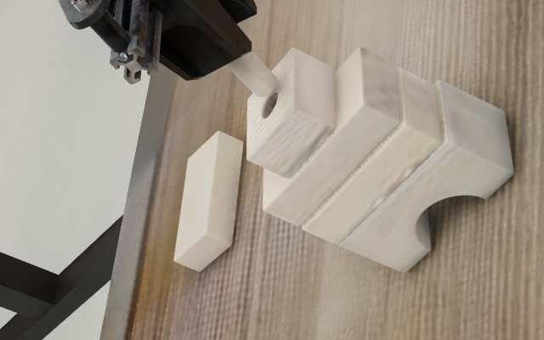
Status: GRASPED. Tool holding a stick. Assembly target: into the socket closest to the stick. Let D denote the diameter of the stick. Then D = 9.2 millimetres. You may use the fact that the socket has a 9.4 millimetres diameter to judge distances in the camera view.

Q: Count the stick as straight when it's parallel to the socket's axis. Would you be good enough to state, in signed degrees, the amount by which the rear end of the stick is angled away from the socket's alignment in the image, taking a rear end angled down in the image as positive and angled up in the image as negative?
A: -17°
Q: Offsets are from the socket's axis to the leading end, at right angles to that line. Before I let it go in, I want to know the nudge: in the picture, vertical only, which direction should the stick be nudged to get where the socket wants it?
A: Down
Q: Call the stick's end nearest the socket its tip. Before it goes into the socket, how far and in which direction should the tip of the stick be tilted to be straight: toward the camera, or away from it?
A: 15° toward the camera
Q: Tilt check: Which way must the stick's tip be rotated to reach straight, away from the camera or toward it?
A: The tip must be rotated 15° toward the camera.
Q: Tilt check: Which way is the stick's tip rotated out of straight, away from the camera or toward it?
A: The tip is rotated 15° away from the camera.
